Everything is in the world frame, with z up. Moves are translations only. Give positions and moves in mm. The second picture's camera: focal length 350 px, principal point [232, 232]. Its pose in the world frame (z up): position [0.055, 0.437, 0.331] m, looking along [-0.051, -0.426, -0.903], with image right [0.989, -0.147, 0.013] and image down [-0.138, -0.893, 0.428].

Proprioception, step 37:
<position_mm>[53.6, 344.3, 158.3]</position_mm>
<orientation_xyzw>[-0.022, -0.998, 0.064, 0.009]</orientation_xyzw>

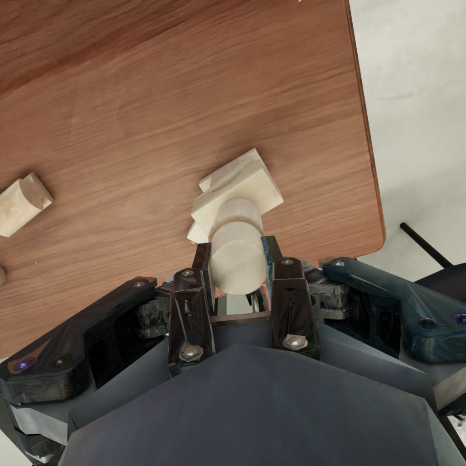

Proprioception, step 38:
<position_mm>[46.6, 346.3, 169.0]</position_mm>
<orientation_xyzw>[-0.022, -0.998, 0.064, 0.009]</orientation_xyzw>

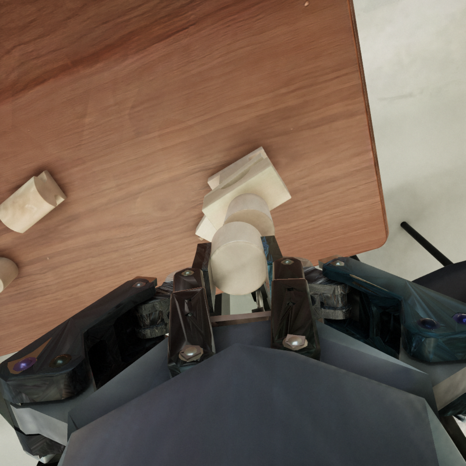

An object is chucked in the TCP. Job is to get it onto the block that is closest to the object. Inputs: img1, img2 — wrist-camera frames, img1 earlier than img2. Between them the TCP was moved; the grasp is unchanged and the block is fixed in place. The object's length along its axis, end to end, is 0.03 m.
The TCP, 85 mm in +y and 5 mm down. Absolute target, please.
[46.6, 431.3, 164.0]
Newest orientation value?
[-0.022, -0.998, 0.064, 0.009]
